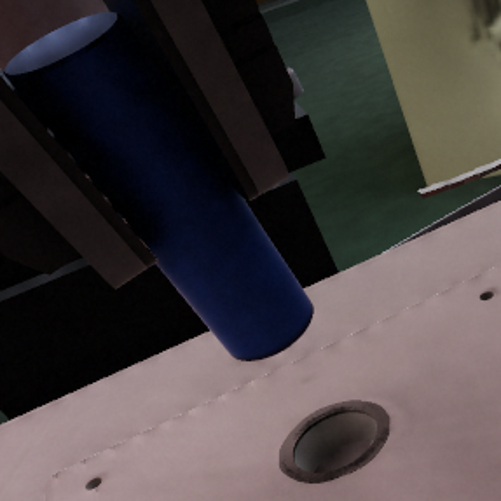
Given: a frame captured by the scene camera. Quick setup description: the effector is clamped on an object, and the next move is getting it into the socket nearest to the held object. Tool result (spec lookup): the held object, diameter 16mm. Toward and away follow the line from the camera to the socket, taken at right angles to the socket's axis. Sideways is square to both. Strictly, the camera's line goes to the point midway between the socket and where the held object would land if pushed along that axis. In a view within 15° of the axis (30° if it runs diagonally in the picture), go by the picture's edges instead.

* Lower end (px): (271, 328)
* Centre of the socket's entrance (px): (334, 440)
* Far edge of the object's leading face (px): (259, 307)
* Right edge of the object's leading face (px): (312, 304)
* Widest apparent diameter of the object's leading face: 96 px
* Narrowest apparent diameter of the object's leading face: 51 px
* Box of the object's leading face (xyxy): [228, 296, 315, 363]
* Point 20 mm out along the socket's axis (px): (290, 359)
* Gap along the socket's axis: 27 mm
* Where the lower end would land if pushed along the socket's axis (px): (333, 439)
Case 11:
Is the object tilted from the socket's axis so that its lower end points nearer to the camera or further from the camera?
Further
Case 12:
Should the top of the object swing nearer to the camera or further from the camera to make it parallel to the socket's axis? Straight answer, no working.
Further
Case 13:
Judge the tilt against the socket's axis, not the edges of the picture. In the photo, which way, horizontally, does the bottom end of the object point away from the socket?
Right
